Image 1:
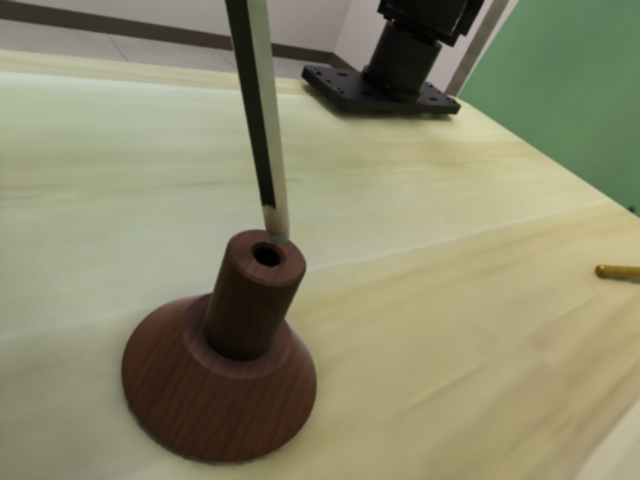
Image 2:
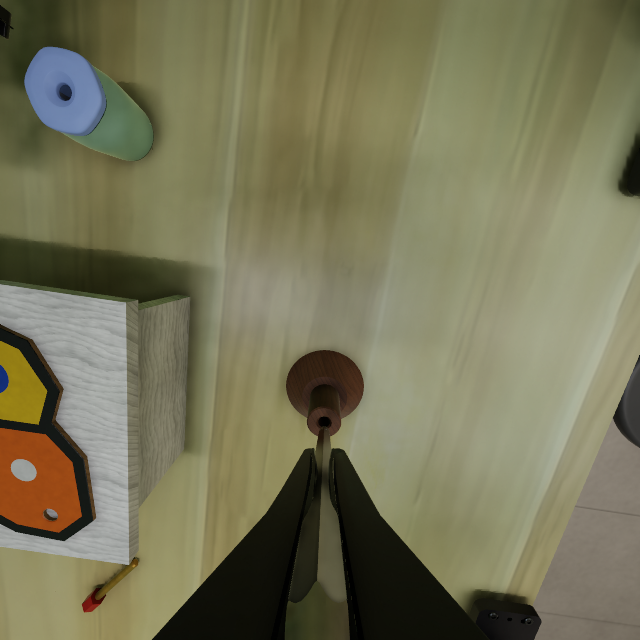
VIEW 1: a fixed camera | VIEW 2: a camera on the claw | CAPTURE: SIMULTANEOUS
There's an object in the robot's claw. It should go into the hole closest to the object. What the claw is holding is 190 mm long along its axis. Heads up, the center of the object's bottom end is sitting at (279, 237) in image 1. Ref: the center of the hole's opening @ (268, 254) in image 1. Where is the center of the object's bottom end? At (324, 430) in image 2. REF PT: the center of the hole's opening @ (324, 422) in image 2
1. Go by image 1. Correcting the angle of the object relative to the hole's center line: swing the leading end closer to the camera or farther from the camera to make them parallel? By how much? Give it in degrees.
23° closer
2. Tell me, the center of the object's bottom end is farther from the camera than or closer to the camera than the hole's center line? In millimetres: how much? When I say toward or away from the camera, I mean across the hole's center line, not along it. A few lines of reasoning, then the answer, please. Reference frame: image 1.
Image 1: leading end at (279, 237), hole at (268, 254)
Image 2: leading end at (324, 430), hole at (324, 422)
Let g be the gap along the axis, d the offset away from image 1's camera, and s the offset to the right in image 1
s ≈ 1.4 mm
In image 1 it looks 5.9 mm out along the axis: 0.78 g + 0.63 d = 5.9
In image 2 it looks 0.4 mm across the axis (right is positive): 0.61 d - 0.8 s = 0.4
Solving: g = 5.6 mm, d = 2.5 mm
So: 2.5 mm farther
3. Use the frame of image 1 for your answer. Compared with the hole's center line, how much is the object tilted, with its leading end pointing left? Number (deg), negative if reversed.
-16
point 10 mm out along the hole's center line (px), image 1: (277, 230)
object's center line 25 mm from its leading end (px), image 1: (271, 185)
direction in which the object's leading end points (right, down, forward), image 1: [0.01, 0.55, 0.83]
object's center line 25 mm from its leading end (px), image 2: (324, 435)
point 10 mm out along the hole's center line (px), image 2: (323, 431)
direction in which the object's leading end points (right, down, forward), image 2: [0.02, 0.27, 0.96]
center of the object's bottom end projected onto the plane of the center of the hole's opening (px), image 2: (324, 426)
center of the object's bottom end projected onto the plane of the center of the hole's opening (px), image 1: (274, 251)
